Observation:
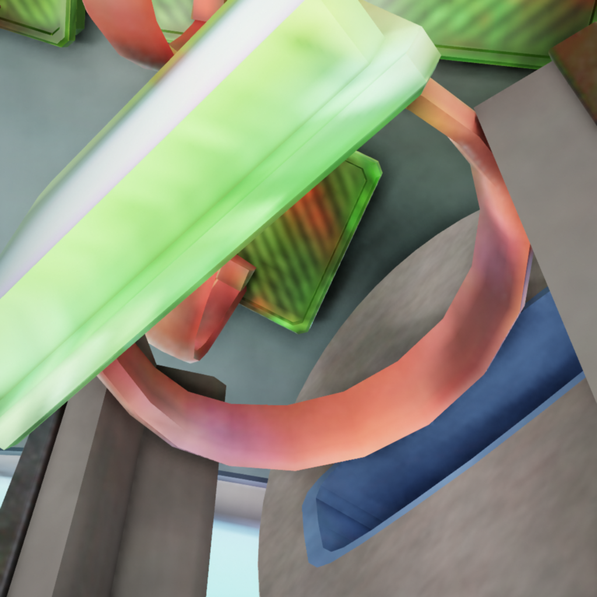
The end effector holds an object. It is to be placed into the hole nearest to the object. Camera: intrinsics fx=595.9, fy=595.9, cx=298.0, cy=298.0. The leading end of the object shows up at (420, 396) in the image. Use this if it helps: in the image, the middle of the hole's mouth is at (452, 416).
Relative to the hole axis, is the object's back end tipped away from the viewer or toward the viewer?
toward

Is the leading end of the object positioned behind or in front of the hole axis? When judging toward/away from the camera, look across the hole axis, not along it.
in front

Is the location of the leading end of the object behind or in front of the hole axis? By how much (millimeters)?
0.7 mm in front

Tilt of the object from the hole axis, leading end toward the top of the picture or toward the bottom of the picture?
down

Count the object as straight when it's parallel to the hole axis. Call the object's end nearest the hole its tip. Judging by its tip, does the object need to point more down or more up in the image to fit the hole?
up
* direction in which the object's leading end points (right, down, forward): [0.65, 0.60, 0.46]
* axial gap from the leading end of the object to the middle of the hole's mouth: 6.7 mm
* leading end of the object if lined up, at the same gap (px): (419, 392)
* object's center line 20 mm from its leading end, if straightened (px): (307, 313)
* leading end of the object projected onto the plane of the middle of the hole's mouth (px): (453, 420)
